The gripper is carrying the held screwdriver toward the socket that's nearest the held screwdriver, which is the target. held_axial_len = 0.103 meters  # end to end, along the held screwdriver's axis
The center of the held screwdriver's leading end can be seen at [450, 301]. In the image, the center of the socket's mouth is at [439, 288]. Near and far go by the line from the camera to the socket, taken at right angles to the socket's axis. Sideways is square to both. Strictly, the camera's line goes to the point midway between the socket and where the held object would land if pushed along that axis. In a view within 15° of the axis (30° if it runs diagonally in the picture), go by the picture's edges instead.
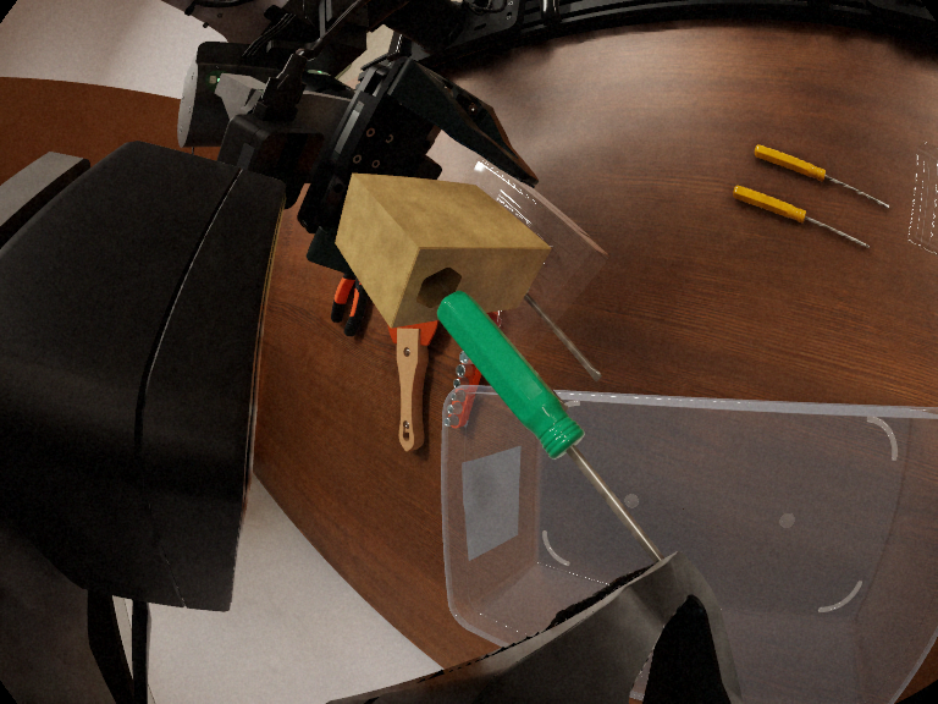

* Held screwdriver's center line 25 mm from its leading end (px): [502, 364]
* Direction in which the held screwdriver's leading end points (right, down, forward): [-0.56, -0.71, 0.44]
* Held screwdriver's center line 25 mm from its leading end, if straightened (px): [502, 364]
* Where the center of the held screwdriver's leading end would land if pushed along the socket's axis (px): [436, 285]
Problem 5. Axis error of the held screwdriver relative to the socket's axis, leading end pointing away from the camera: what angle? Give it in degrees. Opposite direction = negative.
-1
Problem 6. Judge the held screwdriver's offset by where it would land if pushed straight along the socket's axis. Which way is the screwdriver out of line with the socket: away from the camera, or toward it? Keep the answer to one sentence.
It is out of line toward the camera.
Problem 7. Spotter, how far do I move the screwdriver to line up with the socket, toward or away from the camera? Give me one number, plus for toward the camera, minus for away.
-1.8 mm
